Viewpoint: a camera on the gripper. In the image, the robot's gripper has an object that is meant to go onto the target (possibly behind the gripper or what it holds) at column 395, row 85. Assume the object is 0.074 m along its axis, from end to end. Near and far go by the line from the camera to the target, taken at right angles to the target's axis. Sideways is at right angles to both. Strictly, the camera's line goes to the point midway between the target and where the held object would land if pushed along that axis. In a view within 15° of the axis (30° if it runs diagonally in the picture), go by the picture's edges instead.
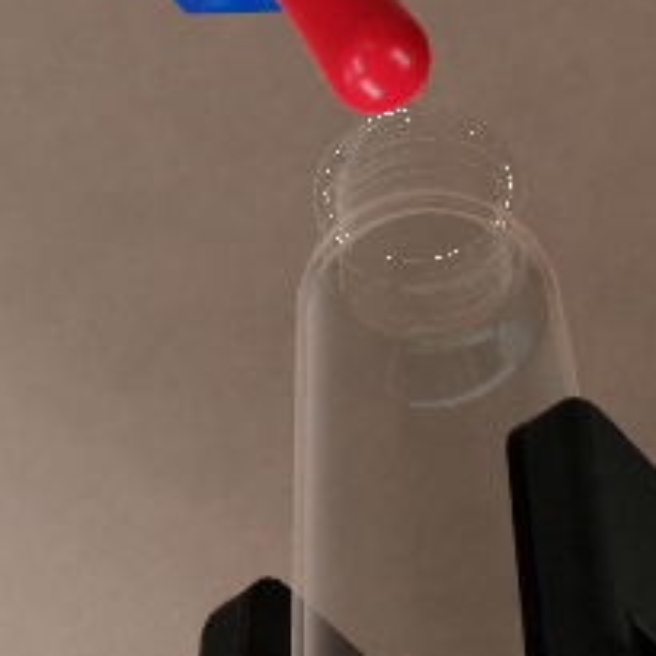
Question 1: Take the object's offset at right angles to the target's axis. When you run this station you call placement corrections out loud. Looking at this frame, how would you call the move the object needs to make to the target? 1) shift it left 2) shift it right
2
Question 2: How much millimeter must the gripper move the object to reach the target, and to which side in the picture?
4.4 mm to the right
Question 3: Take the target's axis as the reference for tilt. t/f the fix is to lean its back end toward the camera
false
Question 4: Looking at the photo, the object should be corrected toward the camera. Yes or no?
Yes
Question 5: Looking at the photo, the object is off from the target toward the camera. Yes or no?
No
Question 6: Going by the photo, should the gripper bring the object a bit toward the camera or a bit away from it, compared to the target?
A bit toward the camera, 7.6 mm.
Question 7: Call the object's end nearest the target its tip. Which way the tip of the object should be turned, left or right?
It should be turned to the left.
